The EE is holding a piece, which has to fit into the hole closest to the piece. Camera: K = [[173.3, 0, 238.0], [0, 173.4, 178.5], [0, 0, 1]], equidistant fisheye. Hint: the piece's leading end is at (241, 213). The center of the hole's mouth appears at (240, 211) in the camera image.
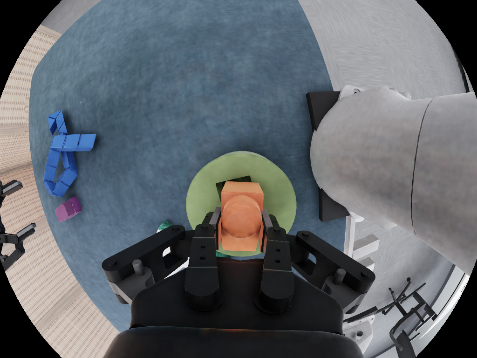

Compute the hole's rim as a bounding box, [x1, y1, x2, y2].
[215, 175, 264, 242]

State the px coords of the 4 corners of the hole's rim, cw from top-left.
(215, 183), (249, 175), (264, 235), (232, 242)

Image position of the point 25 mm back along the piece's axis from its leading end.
(240, 224)

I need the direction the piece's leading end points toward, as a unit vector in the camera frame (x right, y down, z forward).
[0.03, -0.19, 0.98]

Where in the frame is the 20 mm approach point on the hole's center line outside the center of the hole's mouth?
(240, 219)

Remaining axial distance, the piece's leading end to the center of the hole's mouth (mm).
Can't tell exactly at this size: about 0 to 8 mm. A closer look would settle it.

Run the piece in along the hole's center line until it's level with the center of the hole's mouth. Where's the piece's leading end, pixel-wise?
(241, 213)

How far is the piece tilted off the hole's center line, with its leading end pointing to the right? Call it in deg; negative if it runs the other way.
-0.3

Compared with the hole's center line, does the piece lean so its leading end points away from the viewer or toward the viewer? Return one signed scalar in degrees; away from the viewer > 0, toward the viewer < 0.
1.0

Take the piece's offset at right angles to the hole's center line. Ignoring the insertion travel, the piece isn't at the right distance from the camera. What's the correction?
Bring it closer to the camera.

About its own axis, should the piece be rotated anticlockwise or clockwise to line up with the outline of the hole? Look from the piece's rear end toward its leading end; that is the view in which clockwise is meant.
anticlockwise
